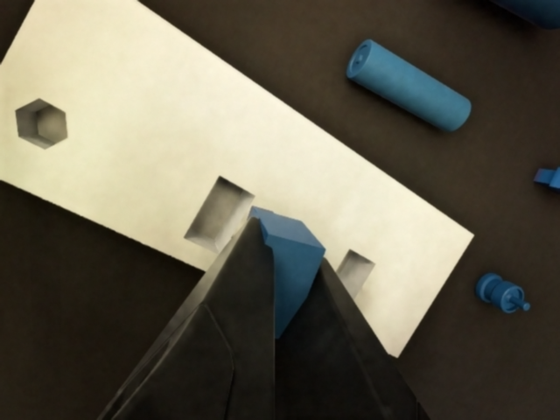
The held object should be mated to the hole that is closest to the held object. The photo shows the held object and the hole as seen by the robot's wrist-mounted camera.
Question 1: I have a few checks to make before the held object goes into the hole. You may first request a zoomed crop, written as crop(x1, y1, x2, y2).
crop(80, 150, 290, 360)
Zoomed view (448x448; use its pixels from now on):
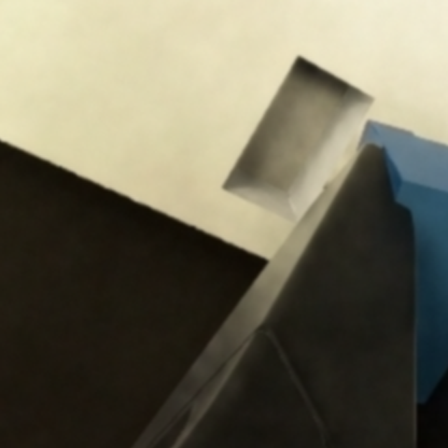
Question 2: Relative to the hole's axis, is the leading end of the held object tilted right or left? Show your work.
Leading end at [376, 189]
20 mm back along its center line: [410, 265]
If it were straight, that would be at [422, 250]
The difference has a component of 12.2 px left
At about 9.9 px/mm, that's 12.2 / 9.9 = 1.2 mm
Its tail end leans asin(1.2 / 20) = 3° that way, so its leading end points right
Final answer: right
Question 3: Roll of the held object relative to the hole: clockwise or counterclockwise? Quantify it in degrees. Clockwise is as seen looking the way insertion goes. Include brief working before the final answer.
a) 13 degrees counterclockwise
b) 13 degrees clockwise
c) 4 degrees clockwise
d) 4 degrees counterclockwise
Across its leading end, its midline runs from [345, 181] to [406, 197]
Matched to the hole, that would run from [348, 175] to [403, 203]
So it's rolled about 13° counterclockwise
Final answer: a
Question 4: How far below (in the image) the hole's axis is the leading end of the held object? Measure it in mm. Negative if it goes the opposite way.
1.3
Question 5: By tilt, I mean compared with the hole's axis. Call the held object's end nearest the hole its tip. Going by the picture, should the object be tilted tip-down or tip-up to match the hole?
tip-down
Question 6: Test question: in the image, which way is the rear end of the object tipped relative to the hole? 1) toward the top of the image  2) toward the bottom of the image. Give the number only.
2
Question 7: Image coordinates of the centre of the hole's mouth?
[299, 142]
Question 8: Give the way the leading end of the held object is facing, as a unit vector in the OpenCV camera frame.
[-0.23, -0.30, 0.93]
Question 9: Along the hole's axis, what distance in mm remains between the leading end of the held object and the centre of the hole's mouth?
20.2 mm
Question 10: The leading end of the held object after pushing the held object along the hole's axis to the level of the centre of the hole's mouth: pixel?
[344, 148]
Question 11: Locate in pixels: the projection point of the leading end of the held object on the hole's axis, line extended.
[322, 184]
